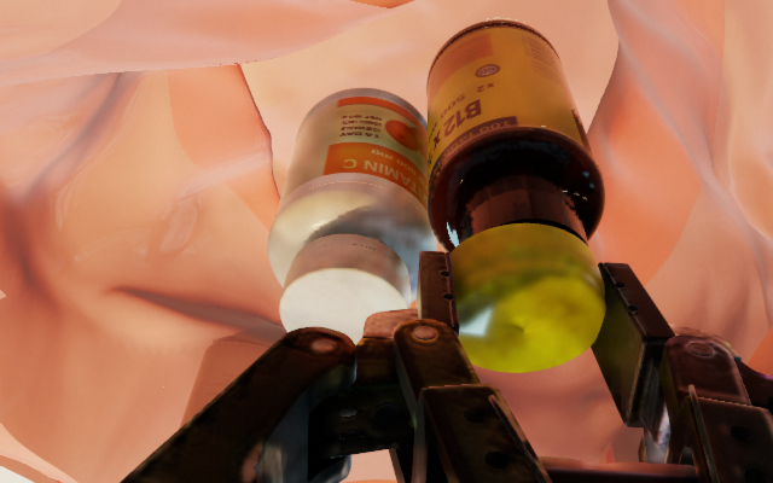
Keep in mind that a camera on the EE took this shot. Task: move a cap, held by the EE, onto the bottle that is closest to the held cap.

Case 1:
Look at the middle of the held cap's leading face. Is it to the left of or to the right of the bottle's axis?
Left
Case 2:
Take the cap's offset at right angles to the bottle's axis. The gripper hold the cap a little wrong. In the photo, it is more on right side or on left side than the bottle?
Left side
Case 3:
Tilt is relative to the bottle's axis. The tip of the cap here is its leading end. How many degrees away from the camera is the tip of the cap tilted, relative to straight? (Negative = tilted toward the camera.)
-4°
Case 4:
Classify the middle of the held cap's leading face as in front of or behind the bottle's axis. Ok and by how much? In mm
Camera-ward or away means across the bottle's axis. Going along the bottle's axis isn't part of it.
Behind, 0.7 mm
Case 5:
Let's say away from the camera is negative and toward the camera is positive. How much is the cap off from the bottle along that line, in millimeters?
-0.7 mm
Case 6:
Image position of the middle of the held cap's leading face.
(516, 281)
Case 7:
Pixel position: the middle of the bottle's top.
(526, 269)
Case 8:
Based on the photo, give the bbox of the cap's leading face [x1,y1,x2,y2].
[437, 223, 597, 332]
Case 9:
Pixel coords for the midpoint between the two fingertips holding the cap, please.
(517, 291)
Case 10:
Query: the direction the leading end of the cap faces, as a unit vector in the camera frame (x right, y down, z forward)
[0.03, -0.69, 0.72]
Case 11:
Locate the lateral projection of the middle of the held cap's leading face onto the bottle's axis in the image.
(527, 278)
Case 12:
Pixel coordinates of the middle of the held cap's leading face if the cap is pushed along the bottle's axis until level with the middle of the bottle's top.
(515, 273)
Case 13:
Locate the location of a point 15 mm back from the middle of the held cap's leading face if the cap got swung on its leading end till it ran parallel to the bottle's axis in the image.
(523, 325)
